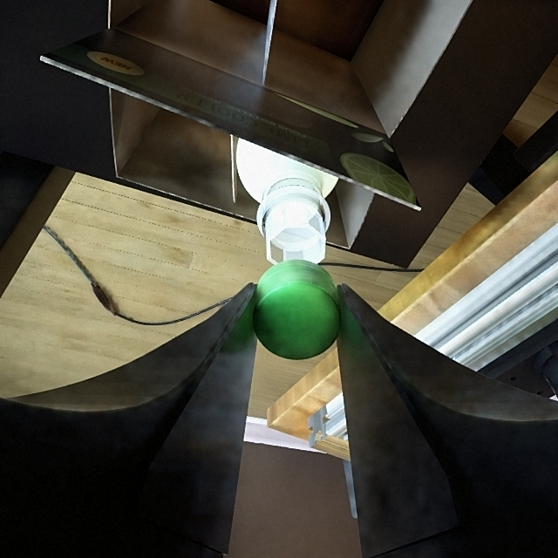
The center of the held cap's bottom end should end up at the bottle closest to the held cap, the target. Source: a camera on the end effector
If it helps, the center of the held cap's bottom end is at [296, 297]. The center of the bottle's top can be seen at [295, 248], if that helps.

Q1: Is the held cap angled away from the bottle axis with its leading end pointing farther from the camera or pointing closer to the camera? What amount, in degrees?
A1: Farther, 17.1°
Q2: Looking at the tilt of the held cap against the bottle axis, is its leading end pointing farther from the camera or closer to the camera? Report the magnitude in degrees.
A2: Farther, 17.1°
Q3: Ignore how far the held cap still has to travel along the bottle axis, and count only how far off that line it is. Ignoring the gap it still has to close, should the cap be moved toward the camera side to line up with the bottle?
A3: Yes
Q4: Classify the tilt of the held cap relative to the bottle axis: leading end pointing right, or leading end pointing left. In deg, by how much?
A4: Right, 0.6°
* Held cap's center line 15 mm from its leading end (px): [297, 320]
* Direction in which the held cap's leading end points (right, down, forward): [0.02, -0.39, 0.92]
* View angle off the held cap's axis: 25.5°
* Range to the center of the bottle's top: 13.8 cm
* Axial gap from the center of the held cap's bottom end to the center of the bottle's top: 14.9 mm
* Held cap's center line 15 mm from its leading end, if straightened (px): [298, 333]
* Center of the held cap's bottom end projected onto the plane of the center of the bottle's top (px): [294, 267]
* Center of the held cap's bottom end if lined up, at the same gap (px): [297, 278]
